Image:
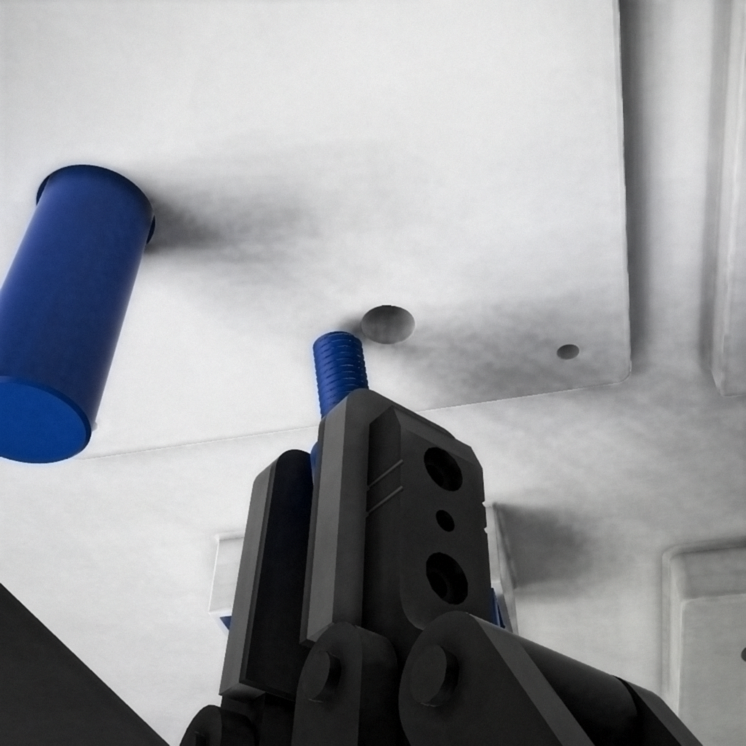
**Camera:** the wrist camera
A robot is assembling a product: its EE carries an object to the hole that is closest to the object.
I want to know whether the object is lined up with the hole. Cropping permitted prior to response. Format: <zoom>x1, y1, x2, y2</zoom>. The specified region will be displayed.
<zoom>200, 190, 440, 430</zoom>
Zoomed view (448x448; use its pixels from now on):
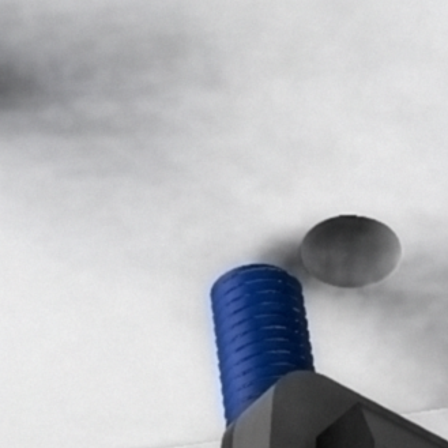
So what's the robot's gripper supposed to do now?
Swing the object's tail end 8° left and 7° closer to the camera, pivoting on its leading end. Move the object 8.4 mm right. Then guide it straight in.
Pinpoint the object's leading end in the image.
[255, 290]
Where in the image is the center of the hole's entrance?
[351, 252]
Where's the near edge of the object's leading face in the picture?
[256, 260]
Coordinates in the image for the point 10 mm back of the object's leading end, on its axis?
[268, 382]
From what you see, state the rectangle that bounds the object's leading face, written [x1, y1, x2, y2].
[210, 261, 301, 318]
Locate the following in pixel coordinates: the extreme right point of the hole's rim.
[400, 254]
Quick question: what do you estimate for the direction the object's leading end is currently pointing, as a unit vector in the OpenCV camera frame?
[-0.13, -0.80, 0.59]
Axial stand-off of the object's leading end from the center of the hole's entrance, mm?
4.7 mm
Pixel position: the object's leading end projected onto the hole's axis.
[351, 290]
